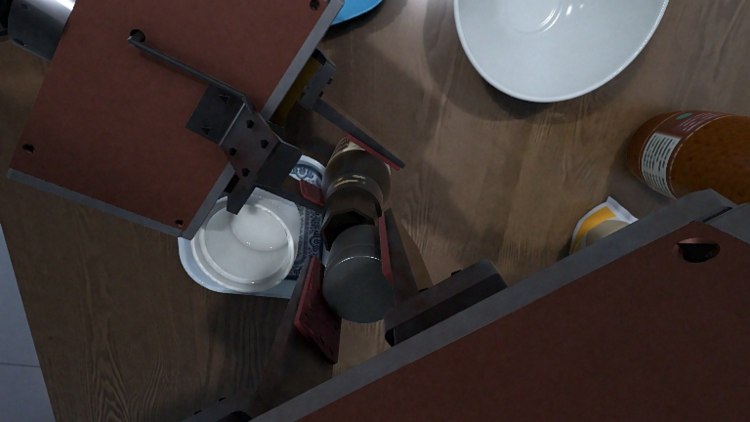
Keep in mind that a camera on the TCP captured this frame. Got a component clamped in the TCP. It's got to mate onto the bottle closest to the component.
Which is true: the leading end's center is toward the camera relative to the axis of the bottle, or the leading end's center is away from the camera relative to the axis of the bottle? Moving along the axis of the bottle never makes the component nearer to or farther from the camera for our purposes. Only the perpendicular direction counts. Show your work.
Leading end at (365, 257), bottle at (349, 234)
Gap along the axis ≈ 5.8 mm
Pushed straight on, it lands at (366, 251)
Its miss has a component of 15.3 px away from the camera
Scale that way ≈ 2.02 px/mm
Offset = 15.3 / 2.02 = 7.6 mm
So: away

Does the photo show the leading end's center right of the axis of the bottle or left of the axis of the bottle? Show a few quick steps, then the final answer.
Leading end at (365, 257), bottle at (349, 234)
Gap along the axis ≈ 5.8 mm
Pushed straight on, it lands at (366, 251)
Its miss has a component of 18.0 px right
Scale that way ≈ 2.25 px/mm
Offset = 18.0 / 2.25 = 8.0 mm
So: right

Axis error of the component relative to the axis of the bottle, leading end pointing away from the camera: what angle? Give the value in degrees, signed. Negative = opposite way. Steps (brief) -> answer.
Leading end at (365, 257)
20 mm back along its center line: (364, 281)
If it were straight, that would be at (364, 283)
The difference has a component of 1.6 px toward the camera
At about 2.25 px/mm, that's 1.6 / 2.25 = 0.7 mm
Its back end leans asin(0.7 / 20) = 2° that way, so its leading end points away from the camera
So: +2

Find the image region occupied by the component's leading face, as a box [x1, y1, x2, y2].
[330, 224, 401, 289]

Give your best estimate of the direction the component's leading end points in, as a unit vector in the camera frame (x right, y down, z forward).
[0.01, -0.33, 0.94]

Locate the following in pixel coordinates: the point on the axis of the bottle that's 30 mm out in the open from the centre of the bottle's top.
(344, 270)
